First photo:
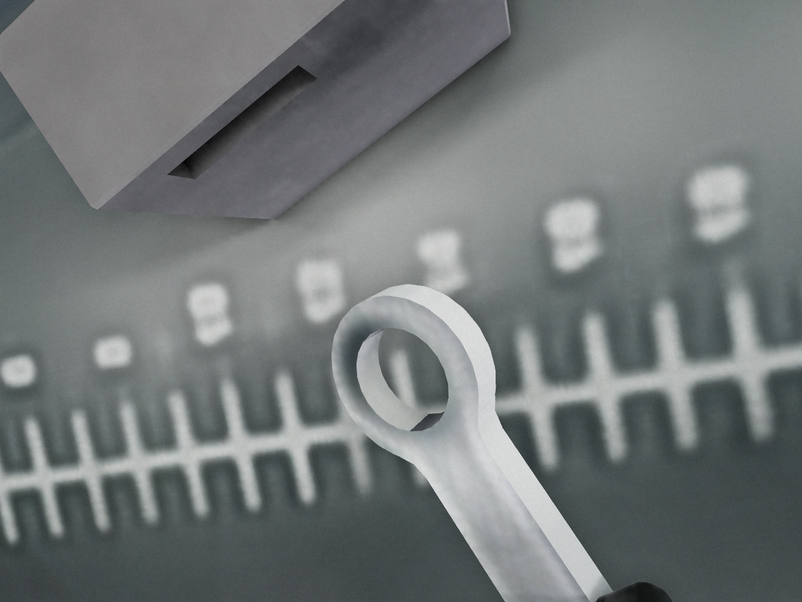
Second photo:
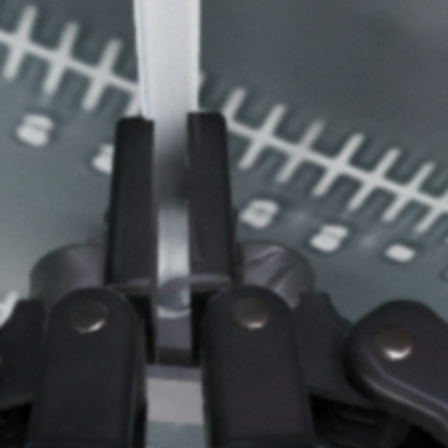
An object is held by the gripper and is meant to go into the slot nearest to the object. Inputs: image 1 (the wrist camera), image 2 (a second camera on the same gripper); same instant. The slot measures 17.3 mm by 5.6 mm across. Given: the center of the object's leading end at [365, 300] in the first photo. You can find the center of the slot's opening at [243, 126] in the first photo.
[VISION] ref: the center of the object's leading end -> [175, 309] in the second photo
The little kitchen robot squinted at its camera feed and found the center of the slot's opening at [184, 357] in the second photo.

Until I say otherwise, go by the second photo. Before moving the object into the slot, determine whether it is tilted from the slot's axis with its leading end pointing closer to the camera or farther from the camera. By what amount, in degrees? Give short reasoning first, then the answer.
If it were straight, the object would be seen about 38° from end-on
It's seen about 37° from end-on
Its rear end leans 38 - 37 = 1° closer to the camera, so its leading end points farther from the camera
So: farther, 1°
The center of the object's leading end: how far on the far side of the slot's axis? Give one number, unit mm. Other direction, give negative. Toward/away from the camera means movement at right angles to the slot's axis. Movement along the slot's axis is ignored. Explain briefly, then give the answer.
The second photo: leading end at [175, 309], slot at [184, 357]
The first photo: leading end at [365, 300], slot at [243, 126]
Let g be the gap along the axis, d the offset away from the second photo's camera, and s the offset to the right in the second photo
s ≈ -1.4 mm
In the second photo it looks 10.6 mm out along the axis: 0.58 g + 0.82 d = 10.6
In the first photo it looks 19.3 mm out along the axis: 0.93 g + 0.33 d + 0.16 s = 19.3
Solving: g = 21.9 mm, d = -2.6 mm
So: -2.6
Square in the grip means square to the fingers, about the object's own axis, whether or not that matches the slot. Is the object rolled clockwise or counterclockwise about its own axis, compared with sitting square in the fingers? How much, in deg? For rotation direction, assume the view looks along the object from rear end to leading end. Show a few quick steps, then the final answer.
Across its leading end, its midline runs from [155, 313] to [195, 305]
Square in the fingers, that would run from [154, 309] to [196, 309]
So it's rolled about 14° counterclockwise
So: counterclockwise, 14°
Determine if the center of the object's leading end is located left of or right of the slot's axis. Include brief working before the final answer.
Leading end at [175, 309], slot at [184, 357]
Gap along the axis ≈ 21.9 mm
Pushed straight in, it lands at [179, 366]
Its miss has a component of 6.0 px left
Scale that way ≈ 4.25 px/mm
Offset = 6.0 / 4.25 = 1.4 mm
So: left
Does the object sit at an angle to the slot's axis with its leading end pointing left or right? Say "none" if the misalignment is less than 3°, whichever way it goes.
none
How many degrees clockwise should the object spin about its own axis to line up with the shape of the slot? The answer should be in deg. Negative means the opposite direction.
21
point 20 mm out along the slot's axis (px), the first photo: [353, 288]
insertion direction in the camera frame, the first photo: [-0.57, -0.82, 0.03]
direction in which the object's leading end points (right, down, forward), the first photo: [-0.55, -0.83, 0.05]
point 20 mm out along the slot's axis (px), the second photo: [182, 306]
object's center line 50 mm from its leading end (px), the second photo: [169, 134]
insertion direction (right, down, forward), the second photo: [0.00, 0.83, 0.56]
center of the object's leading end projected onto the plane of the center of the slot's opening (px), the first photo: [239, 115]
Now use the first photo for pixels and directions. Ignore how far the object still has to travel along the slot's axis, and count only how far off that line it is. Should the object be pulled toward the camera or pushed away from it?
pushed
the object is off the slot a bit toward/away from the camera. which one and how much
toward, 2.7 mm
